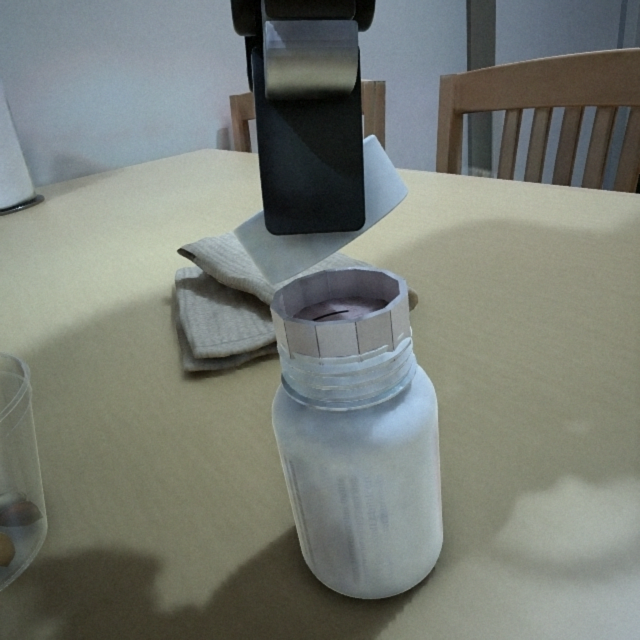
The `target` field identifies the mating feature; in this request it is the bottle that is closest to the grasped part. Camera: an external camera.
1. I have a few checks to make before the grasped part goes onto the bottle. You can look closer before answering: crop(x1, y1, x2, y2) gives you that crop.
crop(180, 130, 470, 420)
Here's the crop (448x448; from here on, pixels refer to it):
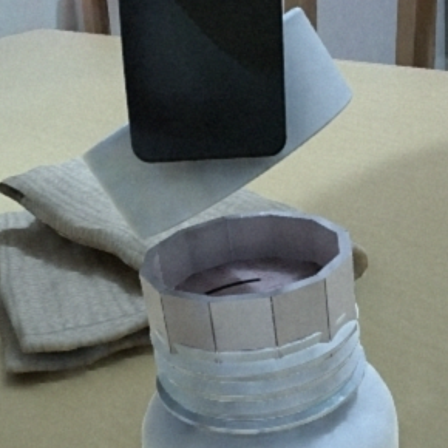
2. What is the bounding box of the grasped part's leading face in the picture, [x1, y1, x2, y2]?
[137, 92, 353, 239]
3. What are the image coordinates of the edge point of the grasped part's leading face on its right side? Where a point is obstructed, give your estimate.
(352, 92)
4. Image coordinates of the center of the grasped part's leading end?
(241, 165)
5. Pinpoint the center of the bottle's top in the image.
(244, 251)
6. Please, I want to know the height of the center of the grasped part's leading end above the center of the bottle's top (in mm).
15.0
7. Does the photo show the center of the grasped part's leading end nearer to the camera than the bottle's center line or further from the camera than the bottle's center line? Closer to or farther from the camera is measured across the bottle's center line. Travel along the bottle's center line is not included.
further
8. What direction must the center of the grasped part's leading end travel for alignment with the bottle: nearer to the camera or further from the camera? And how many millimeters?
2.3 mm nearer
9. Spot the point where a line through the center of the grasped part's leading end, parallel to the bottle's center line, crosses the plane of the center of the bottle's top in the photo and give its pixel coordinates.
(252, 245)
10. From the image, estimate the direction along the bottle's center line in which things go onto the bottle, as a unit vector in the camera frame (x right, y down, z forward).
[0.14, 0.88, 0.45]
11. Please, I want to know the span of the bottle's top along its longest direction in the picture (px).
214
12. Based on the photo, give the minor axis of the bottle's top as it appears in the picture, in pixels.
86
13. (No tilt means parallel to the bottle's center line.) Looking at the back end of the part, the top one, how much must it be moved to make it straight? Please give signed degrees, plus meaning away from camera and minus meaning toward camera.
-10°
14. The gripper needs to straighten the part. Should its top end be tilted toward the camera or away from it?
toward
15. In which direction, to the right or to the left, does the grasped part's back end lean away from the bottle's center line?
left
